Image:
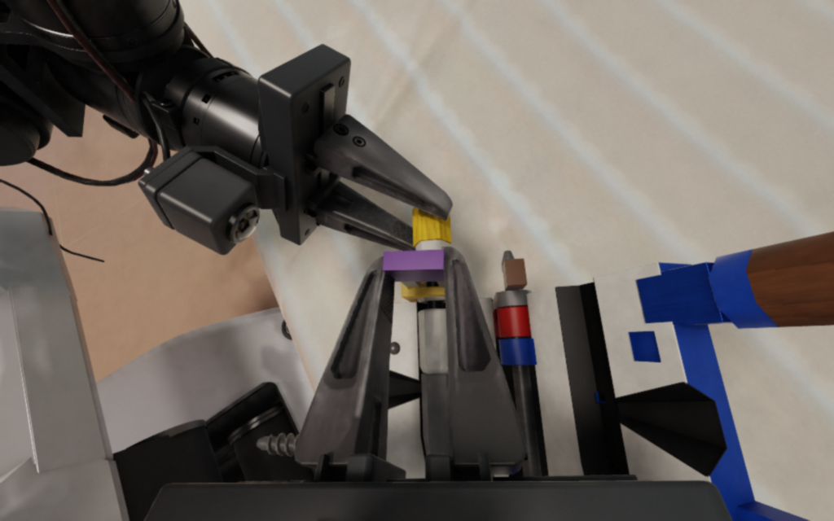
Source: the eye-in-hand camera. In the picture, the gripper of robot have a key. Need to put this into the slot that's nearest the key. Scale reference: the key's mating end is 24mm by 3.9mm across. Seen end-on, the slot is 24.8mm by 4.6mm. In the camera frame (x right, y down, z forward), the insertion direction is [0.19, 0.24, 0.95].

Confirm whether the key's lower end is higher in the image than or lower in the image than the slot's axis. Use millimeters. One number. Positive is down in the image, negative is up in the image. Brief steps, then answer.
Leading end at (431, 285), slot at (430, 281)
Gap along the axis ≈ 3.4 mm
Pushed straight in, it lands at (432, 286)
Its miss has a component of 4.6 px down in the image
Scale that way ≈ 1.89 px/mm
Offset = 4.6 / 1.89 = 2.4 mm
Answer: 2.4
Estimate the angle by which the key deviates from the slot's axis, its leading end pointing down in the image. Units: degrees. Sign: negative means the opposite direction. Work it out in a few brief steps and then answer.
Leading end at (431, 285)
30 mm back along its center line: (419, 269)
If it were straight, that would be at (420, 273)
The difference has a component of 4.3 px up in the image
At about 2.34 px/mm, that's 4.3 / 2.34 = 1.8 mm
Its upper end leans asin(1.8 / 30) = 3° that way, so its leading end points down in the image
Answer: 3
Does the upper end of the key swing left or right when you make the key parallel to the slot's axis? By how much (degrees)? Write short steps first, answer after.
Leading end at (431, 285)
30 mm back along its center line: (419, 269)
If it were straight, that would be at (420, 273)
The difference has a component of 1.3 px left
At about 2.36 px/mm, that's 1.3 / 2.36 = 0.6 mm
Its upper end leans asin(0.6 / 30) = 1° that way, so its leading end points right
Answer: 1° right
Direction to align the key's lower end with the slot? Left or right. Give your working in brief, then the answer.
Leading end at (431, 285), slot at (430, 281)
Gap along the axis ≈ 3.4 mm
Pushed straight in, it lands at (432, 286)
Its miss has a component of 1.8 px right
Scale that way ≈ 1.9 px/mm
Offset = 1.8 / 1.9 = 0.9 mm
Answer: Left
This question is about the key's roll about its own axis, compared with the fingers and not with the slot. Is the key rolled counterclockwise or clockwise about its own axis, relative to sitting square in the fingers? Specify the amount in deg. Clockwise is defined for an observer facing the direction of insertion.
6° clockwise
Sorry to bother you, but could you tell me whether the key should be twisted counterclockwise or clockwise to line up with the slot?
Counterclockwise
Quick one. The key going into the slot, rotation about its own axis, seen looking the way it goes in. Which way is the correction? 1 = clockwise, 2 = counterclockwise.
2
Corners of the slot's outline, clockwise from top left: (407, 277), (454, 274), (454, 286), (407, 289)
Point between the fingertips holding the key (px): (417, 260)
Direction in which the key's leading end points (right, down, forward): [0.21, 0.30, 0.93]
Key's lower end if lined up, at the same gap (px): (429, 280)
